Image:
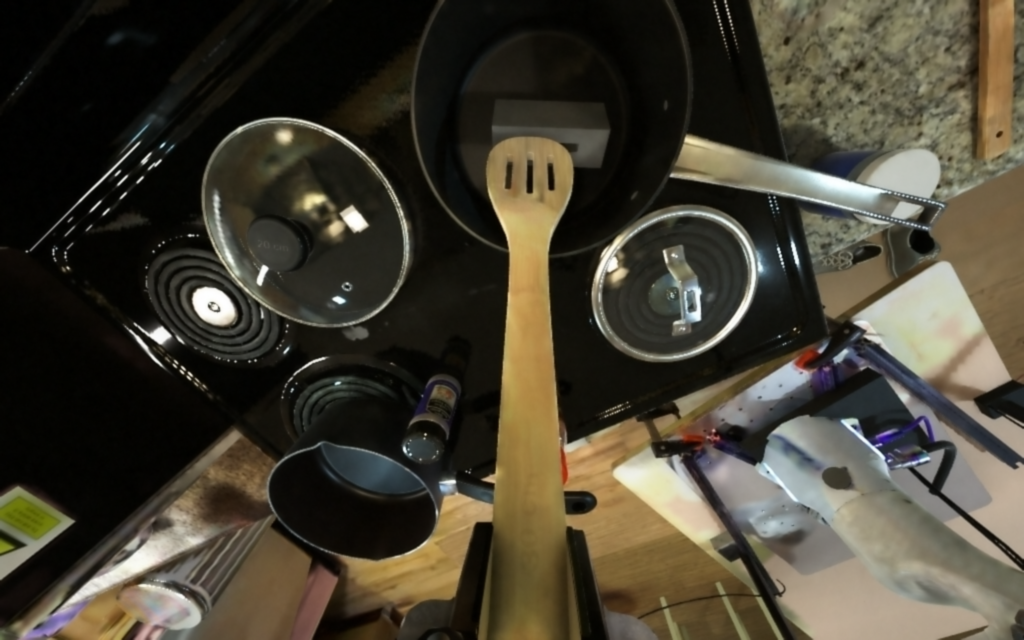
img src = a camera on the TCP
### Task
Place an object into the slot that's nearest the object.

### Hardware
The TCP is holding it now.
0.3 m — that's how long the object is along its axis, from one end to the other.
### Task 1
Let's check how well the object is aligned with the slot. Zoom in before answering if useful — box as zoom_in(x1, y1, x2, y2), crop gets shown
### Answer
zoom_in(380, 60, 670, 350)
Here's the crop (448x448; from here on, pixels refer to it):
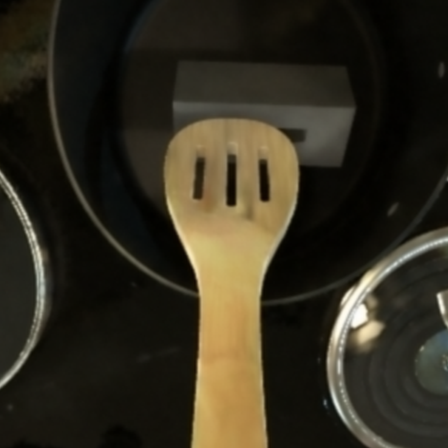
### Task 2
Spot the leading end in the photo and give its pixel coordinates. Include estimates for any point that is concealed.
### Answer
[232, 123]
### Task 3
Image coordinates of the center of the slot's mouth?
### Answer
[251, 135]
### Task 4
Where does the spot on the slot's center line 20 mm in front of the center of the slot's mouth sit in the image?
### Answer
[252, 158]
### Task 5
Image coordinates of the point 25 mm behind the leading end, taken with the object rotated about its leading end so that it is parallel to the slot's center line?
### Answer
[232, 152]
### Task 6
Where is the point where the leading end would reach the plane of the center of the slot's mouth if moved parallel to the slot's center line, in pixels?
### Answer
[232, 116]
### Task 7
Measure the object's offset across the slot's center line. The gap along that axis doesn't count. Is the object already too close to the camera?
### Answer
Yes
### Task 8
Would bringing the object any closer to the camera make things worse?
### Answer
Yes
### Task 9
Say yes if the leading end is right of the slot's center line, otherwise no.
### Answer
No
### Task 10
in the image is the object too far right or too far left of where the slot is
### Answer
too far left
